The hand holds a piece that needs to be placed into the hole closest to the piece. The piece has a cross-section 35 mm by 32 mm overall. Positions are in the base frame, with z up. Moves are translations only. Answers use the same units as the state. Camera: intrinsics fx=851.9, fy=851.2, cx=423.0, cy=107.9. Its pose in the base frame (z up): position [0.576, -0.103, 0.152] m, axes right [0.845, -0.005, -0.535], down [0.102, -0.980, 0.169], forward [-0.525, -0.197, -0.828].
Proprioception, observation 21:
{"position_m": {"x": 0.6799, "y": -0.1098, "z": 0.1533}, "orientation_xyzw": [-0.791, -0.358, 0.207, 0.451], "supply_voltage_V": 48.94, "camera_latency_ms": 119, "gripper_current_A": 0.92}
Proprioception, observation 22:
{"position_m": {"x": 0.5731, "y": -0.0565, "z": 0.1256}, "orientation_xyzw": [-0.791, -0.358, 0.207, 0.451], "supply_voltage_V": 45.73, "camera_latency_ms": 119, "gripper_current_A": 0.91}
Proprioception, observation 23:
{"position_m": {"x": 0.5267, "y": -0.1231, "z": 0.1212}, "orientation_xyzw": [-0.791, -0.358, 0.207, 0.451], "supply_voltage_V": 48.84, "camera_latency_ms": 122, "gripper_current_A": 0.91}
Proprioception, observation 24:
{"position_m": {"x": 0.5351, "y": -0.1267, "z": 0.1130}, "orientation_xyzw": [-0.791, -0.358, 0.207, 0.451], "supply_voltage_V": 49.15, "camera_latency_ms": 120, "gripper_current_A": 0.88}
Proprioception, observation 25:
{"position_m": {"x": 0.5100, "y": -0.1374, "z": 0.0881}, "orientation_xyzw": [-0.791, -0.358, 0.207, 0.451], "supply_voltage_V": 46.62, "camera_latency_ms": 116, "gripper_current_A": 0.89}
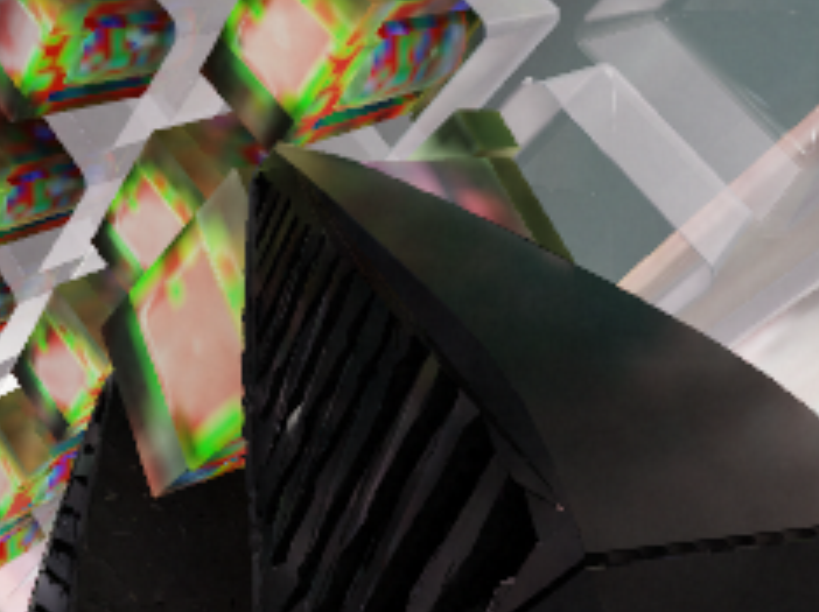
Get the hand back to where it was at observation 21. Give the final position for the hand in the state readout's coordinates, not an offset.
{"x": 0.6799, "y": -0.1098, "z": 0.1533}
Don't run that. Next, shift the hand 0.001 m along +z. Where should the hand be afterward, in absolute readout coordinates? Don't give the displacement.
{"x": 0.5100, "y": -0.1374, "z": 0.0891}
